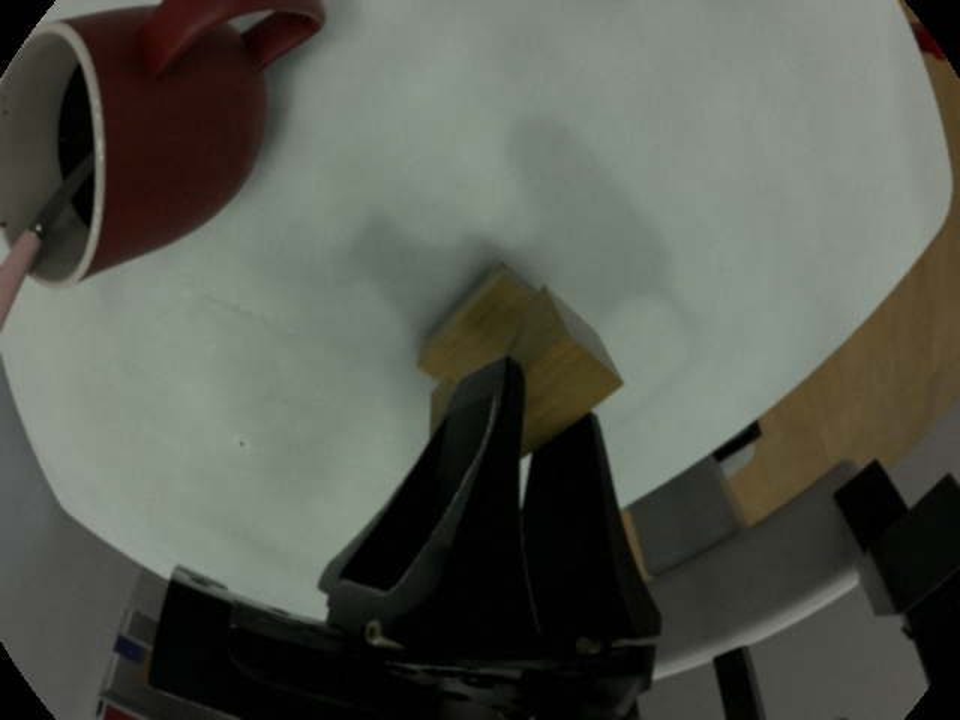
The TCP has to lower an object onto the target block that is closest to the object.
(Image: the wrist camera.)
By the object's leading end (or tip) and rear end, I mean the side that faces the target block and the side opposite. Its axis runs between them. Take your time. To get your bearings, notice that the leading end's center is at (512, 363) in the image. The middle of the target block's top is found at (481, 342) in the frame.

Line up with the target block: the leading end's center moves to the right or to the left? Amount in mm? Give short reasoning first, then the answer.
Leading end at (512, 363), target block at (481, 342)
Gap along the axis ≈ 24.8 mm
Pushed straight on, it lands at (507, 327)
Its miss has a component of 26.5 px to the right
Scale that way ≈ 2.41 px/mm
Offset = 26.5 / 2.41 = 11.0 mm
Answer: 11.0 mm left

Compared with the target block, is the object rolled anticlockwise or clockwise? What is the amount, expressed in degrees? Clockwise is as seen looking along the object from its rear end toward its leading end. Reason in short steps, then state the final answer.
Across its leading end, its midline runs from (459, 409) to (572, 310)
Matched to the target block, that would run from (460, 410) to (571, 309)
So it's rolled about 1° clockwise
Answer: 1 degree clockwise

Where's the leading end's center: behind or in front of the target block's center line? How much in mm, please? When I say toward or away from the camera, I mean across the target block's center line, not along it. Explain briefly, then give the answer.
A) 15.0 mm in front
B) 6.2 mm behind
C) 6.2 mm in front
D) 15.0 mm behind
Leading end at (512, 363), target block at (481, 342)
Gap along the axis ≈ 24.8 mm
Pushed straight on, it lands at (507, 327)
Its miss has a component of 12.7 px toward the viewer
Scale that way ≈ 2.04 px/mm
Offset = 12.7 / 2.04 = 6.2 mm
Answer: C

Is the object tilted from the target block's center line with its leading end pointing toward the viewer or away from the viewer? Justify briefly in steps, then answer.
Leading end at (512, 363)
20 mm back along its center line: (520, 402)
If it were straight, that would be at (516, 401)
The difference has a component of 1.9 px away from the viewer
At about 2.32 px/mm, that's 1.9 / 2.32 = 0.8 mm
Its rear end leans asin(0.8 / 20) = 2° that way, so its leading end points toward the viewer
Answer: toward

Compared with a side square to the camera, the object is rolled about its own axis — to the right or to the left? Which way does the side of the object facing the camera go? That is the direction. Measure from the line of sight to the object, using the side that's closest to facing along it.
left

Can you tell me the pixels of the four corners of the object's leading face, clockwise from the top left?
(429, 392), (544, 284), (597, 333), (486, 424)

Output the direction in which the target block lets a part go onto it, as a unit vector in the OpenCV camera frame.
[-0.01, -0.59, 0.81]

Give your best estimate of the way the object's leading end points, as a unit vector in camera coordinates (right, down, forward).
[-0.08, -0.61, 0.79]

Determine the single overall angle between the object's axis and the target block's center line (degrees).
4
